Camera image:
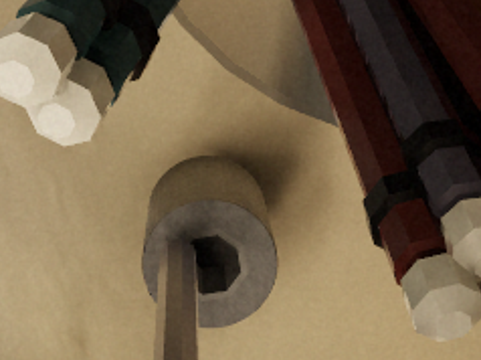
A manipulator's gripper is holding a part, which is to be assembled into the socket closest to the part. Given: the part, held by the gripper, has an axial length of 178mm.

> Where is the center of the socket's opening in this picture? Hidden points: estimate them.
[209, 265]

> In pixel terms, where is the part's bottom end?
[178, 254]

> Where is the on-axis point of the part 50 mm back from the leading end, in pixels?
[177, 344]

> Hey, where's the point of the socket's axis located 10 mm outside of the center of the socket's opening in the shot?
[210, 280]

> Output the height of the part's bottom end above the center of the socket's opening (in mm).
2 mm

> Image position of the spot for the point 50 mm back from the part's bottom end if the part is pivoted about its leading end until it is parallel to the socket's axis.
[175, 347]

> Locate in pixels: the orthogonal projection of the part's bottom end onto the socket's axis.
[210, 268]

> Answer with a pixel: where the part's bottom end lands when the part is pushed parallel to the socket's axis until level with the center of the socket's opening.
[178, 250]

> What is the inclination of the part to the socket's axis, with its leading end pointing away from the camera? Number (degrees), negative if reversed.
1

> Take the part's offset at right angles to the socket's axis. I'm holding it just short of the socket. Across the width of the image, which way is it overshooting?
To the left.

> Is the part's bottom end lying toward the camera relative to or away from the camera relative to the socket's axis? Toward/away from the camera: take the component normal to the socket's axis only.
toward

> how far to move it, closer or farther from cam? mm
farther, 3 mm
